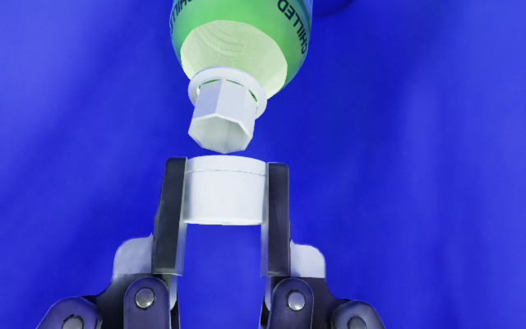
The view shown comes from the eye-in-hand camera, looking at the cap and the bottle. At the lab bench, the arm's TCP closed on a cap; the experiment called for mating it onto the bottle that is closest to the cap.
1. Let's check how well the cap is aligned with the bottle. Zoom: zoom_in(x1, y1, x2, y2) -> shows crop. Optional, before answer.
zoom_in(140, 90, 310, 260)
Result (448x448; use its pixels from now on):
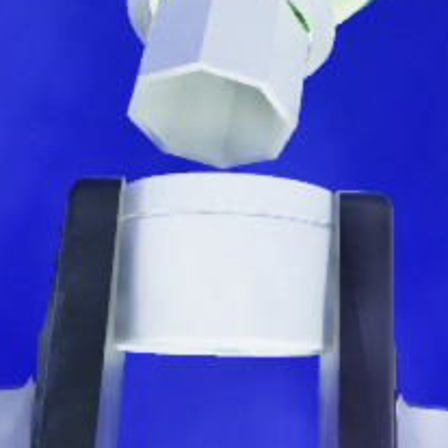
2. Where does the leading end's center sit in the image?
[231, 197]
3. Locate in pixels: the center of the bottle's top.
[211, 119]
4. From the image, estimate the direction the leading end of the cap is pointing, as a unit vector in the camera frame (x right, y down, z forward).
[0.02, -0.98, 0.22]
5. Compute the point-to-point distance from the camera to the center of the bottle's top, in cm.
13.1 cm
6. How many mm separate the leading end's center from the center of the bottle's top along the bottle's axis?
13 mm
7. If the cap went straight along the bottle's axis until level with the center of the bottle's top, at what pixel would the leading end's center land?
[244, 124]
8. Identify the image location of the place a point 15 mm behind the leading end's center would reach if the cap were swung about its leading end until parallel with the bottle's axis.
[214, 296]
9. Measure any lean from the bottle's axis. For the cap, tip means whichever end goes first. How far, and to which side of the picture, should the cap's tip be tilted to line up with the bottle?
8° to the right
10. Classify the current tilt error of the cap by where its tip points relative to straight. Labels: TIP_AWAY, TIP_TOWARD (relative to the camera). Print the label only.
TIP_TOWARD
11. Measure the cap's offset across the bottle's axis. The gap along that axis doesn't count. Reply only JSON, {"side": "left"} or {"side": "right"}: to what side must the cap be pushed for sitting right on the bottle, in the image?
{"side": "left"}
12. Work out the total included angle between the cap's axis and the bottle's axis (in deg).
20
